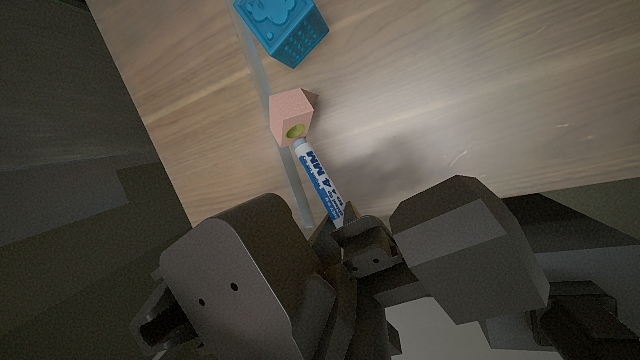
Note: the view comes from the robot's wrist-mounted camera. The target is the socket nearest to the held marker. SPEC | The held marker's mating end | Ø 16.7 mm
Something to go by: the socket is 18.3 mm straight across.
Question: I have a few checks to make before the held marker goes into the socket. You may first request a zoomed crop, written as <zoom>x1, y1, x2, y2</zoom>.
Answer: <zoom>250, 110, 350, 210</zoom>
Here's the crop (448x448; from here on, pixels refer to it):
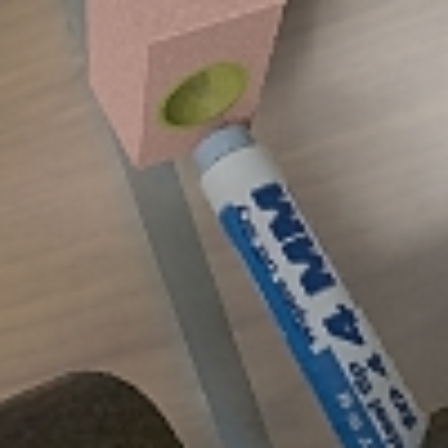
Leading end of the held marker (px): (212, 129)
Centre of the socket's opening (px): (203, 97)
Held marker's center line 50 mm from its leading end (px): (324, 327)
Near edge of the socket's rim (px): (192, 77)
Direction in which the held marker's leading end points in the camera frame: [-0.49, -0.86, 0.15]
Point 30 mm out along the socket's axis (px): (273, 216)
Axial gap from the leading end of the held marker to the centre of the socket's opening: 1.5 mm
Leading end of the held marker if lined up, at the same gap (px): (206, 103)
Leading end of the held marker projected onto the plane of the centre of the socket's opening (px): (209, 123)
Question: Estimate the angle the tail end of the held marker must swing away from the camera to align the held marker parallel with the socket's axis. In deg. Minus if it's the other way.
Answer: -5
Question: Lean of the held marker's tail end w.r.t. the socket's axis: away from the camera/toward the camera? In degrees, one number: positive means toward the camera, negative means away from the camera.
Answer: -5
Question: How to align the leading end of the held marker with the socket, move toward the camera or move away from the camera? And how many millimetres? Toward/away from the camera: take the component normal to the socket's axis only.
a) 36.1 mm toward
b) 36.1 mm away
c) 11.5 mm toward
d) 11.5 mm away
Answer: c
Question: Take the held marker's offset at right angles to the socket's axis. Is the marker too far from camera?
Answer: Yes
